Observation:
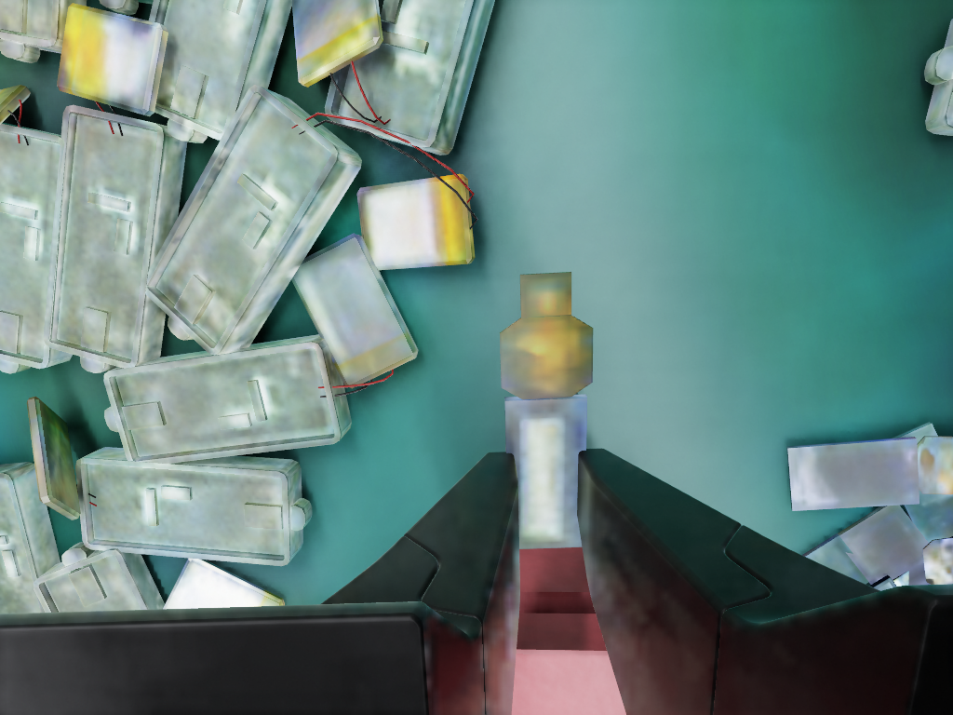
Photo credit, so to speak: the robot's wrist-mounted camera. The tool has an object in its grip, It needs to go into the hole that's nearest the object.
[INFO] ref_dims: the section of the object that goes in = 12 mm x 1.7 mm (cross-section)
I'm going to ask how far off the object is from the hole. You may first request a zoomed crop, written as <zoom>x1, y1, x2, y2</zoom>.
<zoom>310, 135, 890, 715</zoom>
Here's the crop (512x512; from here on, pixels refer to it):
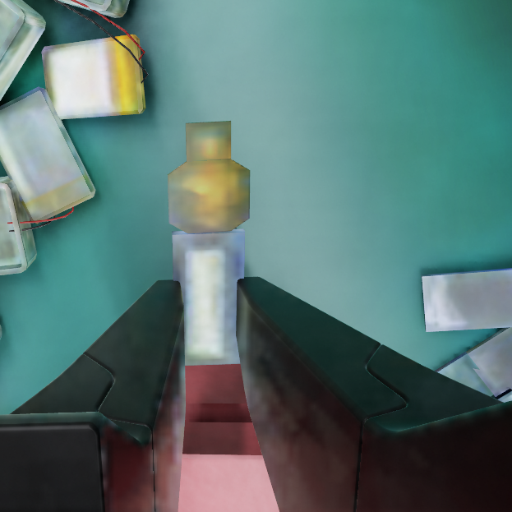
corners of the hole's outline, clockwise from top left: (168, 403), (253, 403), (255, 422), (165, 421)

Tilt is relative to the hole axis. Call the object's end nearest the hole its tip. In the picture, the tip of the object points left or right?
left
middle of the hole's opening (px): (210, 412)

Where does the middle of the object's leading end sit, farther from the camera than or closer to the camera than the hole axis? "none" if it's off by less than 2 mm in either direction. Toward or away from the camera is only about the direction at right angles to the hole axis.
closer

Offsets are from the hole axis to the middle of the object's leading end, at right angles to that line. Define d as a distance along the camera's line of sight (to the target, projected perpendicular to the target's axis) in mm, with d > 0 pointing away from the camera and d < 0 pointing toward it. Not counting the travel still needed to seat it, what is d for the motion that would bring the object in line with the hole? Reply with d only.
12

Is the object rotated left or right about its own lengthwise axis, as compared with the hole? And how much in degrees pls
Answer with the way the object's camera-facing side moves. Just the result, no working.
7 deg right

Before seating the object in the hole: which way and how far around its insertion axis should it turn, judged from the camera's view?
clockwise 7°
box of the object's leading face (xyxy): [174, 359, 242, 366]
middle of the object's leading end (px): (208, 362)
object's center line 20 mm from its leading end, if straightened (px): (203, 254)

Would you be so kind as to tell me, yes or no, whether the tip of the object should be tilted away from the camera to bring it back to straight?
No

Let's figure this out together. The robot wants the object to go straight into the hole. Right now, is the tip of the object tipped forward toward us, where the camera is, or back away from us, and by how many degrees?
Back away from us, 10 degrees.
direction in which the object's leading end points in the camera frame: [0.04, 0.94, 0.35]
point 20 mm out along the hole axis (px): (206, 319)
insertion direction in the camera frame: [0.06, 0.98, 0.18]
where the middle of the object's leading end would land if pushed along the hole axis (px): (211, 447)
